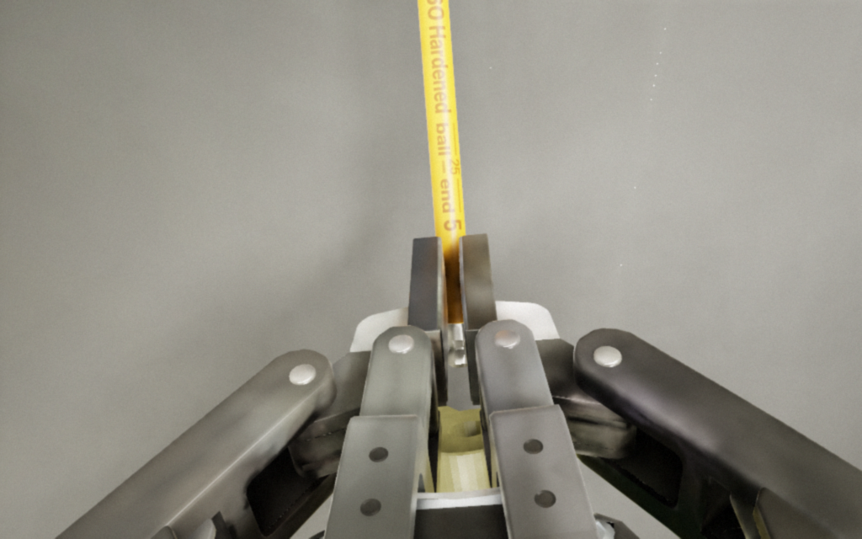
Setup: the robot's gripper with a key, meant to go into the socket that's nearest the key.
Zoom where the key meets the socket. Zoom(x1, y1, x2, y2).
zoom(330, 210, 590, 470)
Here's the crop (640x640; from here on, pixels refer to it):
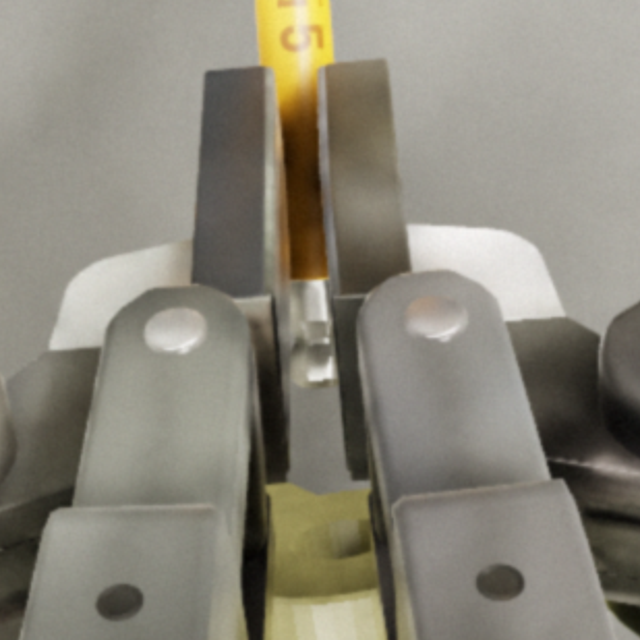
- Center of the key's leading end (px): (321, 384)
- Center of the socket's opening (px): (341, 538)
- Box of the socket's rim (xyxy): [290, 519, 393, 560]
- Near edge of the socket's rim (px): (344, 558)
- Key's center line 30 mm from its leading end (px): (298, 95)
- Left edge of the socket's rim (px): (289, 547)
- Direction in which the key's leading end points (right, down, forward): [0.08, 1.00, 0.03]
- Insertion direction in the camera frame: [0.16, 0.98, 0.12]
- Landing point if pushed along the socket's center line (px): (344, 531)
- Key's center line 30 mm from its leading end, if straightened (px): (274, 100)

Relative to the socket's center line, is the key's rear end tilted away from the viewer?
Yes

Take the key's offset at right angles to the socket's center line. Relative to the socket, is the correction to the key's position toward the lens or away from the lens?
Toward the lens

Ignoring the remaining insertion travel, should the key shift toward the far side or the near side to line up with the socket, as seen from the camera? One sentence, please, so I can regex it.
It should shift toward the near side.

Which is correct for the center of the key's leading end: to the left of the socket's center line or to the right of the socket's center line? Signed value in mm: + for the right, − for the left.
0.5

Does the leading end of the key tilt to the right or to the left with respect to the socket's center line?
Left

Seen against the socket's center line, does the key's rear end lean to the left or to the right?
Right
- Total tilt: 7.2°
